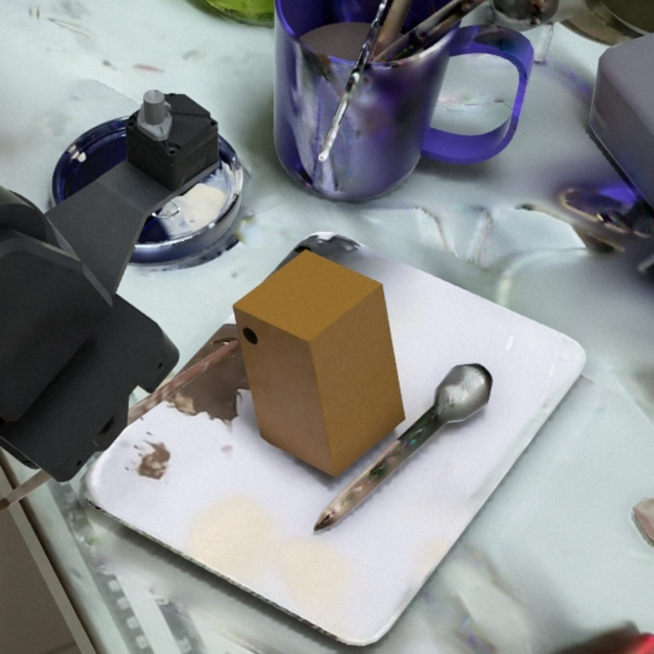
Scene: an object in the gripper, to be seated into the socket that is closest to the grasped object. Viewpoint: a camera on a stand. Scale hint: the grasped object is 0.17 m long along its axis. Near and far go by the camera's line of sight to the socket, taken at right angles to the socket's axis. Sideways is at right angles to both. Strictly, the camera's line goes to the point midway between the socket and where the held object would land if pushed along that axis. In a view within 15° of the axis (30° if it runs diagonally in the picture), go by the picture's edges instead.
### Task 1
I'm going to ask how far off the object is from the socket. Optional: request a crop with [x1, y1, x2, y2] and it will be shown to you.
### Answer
[160, 300, 270, 410]
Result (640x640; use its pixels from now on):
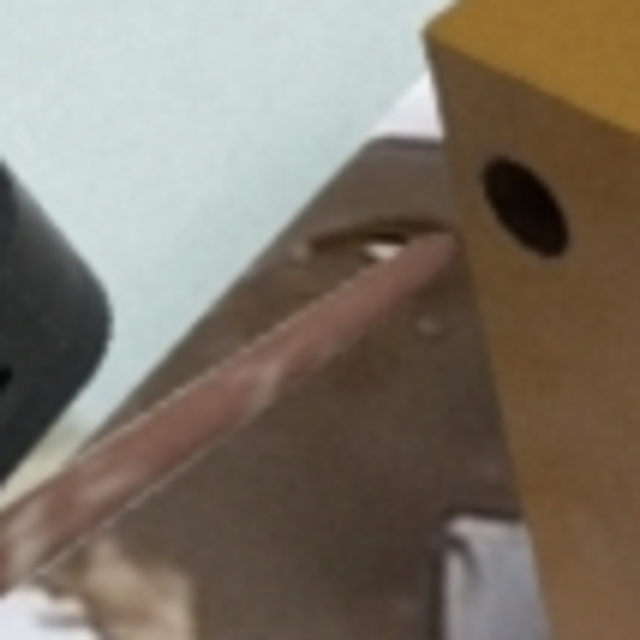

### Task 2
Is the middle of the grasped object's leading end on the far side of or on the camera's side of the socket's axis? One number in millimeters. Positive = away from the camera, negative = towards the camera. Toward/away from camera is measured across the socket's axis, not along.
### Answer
5

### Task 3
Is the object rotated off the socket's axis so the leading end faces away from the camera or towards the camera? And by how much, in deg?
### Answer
3° away

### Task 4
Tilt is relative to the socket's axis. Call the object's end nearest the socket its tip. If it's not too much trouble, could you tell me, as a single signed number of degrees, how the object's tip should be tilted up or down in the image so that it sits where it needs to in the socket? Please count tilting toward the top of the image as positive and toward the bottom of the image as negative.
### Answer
+2°
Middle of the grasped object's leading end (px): (450, 242)
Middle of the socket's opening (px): (525, 207)
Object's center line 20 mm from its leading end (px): (251, 380)
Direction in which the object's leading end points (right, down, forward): [0.67, -0.48, 0.57]
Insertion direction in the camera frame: [0.68, -0.53, 0.51]
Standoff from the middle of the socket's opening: 4 mm
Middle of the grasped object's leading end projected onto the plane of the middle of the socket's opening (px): (487, 213)
